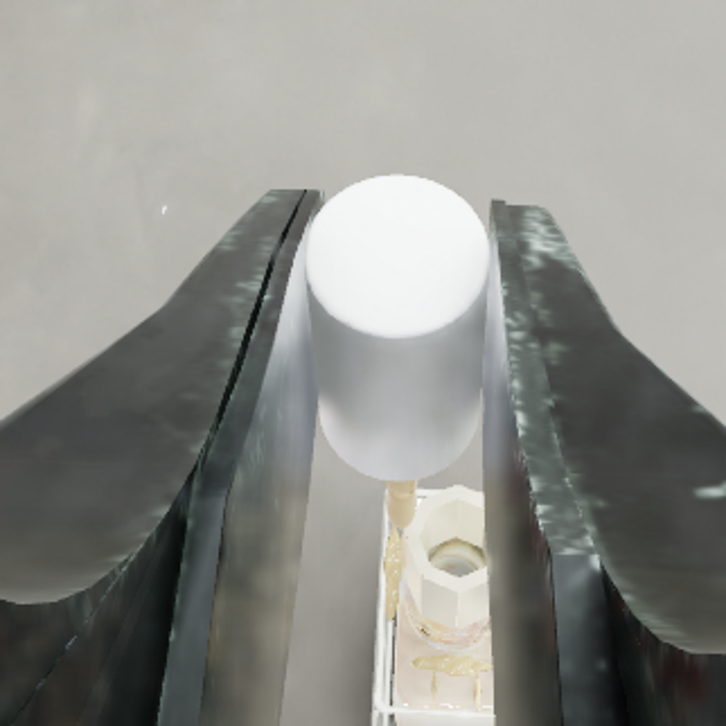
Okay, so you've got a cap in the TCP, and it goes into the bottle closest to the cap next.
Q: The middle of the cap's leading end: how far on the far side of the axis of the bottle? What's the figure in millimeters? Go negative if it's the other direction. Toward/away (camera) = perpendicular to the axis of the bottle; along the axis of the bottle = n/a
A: 1.6
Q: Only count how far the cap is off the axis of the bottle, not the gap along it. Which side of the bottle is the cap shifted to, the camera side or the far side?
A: The far side, 1.6 mm.
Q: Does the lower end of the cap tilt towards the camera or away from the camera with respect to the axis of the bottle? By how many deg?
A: towards, 6°
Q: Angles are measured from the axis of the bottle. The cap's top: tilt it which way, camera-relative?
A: Toward the camera.
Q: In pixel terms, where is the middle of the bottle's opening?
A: (458, 537)
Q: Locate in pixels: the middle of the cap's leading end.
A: (401, 517)
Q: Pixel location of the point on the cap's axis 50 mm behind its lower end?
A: (397, 282)
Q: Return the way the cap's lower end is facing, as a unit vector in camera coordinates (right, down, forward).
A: [0.01, 0.63, 0.78]
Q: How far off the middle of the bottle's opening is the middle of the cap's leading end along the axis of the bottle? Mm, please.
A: 1.3 mm
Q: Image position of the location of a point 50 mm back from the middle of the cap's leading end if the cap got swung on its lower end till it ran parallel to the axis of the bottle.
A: (396, 338)
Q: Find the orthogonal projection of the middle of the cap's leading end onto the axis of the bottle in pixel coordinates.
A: (458, 534)
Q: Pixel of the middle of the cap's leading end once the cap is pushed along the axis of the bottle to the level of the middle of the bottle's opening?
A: (402, 520)
